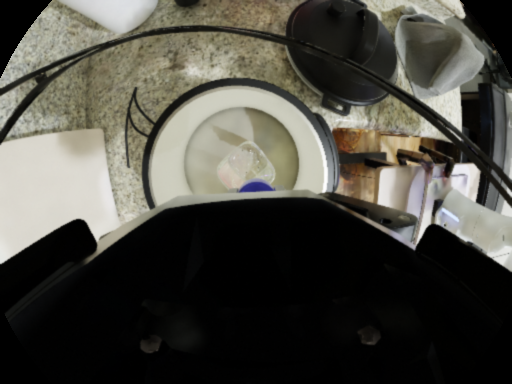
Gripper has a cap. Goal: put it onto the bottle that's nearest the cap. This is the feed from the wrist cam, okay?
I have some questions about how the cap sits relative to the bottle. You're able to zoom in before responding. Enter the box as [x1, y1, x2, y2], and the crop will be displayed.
[210, 150, 310, 250]
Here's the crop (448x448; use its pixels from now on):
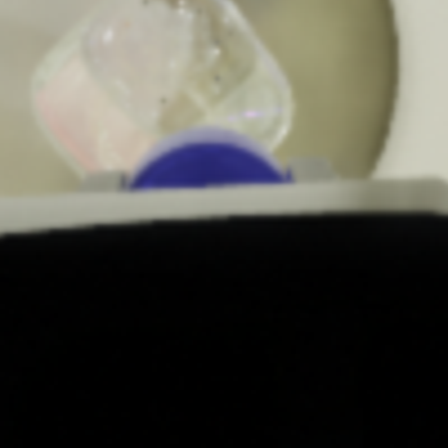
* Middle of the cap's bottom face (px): (207, 211)
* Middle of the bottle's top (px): (155, 142)
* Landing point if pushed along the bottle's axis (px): (204, 162)
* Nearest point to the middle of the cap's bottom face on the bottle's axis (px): (148, 187)
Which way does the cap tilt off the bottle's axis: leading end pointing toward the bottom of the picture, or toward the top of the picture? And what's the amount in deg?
Unclear from this view: somewhere between 10 deg up and 22 deg down. I'd look again from closer, or from another side.
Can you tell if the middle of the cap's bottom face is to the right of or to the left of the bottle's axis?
Right
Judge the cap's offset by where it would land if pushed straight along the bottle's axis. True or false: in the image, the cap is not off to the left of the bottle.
True
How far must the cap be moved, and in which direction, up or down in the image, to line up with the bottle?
4.6 mm up
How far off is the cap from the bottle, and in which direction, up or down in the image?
4.6 mm down
